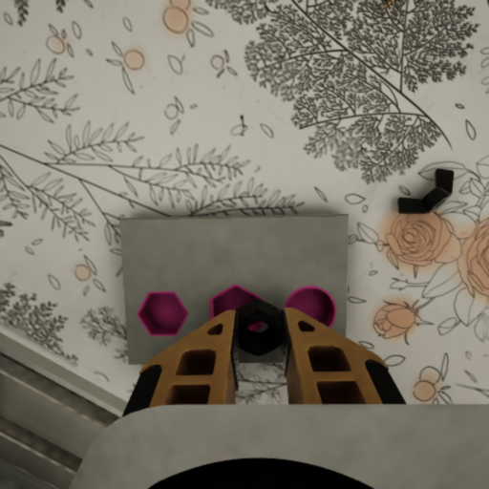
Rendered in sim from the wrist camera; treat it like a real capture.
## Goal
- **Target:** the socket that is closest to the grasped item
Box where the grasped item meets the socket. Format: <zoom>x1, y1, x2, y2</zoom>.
<zoom>190, 240, 360, 410</zoom>
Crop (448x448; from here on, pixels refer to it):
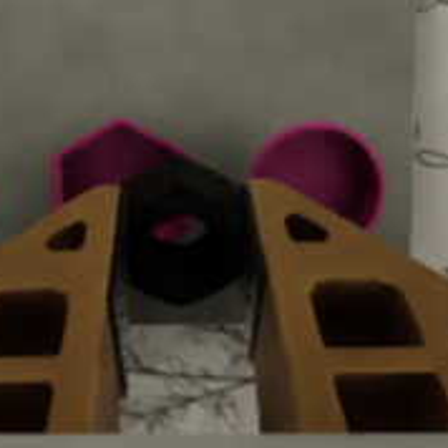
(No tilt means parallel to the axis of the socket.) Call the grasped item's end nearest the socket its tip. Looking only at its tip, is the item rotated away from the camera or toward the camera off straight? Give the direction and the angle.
Toward the camera, 11°
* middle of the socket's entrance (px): [121, 192]
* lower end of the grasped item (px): [177, 211]
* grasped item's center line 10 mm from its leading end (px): [179, 249]
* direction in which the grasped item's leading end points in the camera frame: [0.01, -0.30, 0.95]
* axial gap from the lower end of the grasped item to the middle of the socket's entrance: 9.4 mm
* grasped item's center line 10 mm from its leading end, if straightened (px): [180, 236]
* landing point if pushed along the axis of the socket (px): [175, 191]
